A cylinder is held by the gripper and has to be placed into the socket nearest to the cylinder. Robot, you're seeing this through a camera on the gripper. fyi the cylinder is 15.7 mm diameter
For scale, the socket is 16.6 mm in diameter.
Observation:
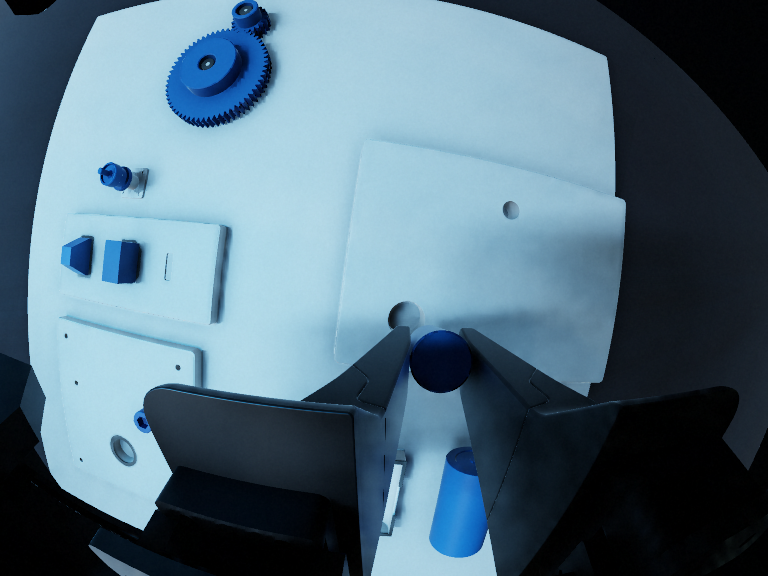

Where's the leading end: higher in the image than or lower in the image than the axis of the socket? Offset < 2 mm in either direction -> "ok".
Lower
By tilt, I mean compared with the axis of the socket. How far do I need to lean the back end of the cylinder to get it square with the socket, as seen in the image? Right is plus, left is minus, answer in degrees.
7°
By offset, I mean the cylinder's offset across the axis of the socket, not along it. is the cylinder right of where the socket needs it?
yes
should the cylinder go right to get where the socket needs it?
no
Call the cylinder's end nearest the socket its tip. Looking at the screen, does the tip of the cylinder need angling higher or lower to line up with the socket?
Higher
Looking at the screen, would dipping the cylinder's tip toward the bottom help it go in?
No
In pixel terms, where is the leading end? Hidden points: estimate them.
(428, 345)
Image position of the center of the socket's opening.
(406, 319)
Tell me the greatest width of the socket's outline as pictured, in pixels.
37
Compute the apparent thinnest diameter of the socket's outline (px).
36
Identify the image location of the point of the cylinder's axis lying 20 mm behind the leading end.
(432, 350)
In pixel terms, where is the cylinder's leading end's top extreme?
(428, 325)
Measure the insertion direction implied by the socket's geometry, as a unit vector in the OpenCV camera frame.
[-0.06, -0.05, 1.00]
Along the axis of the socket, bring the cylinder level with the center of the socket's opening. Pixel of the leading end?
(417, 332)
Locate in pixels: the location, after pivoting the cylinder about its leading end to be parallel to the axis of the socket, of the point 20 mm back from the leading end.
(439, 358)
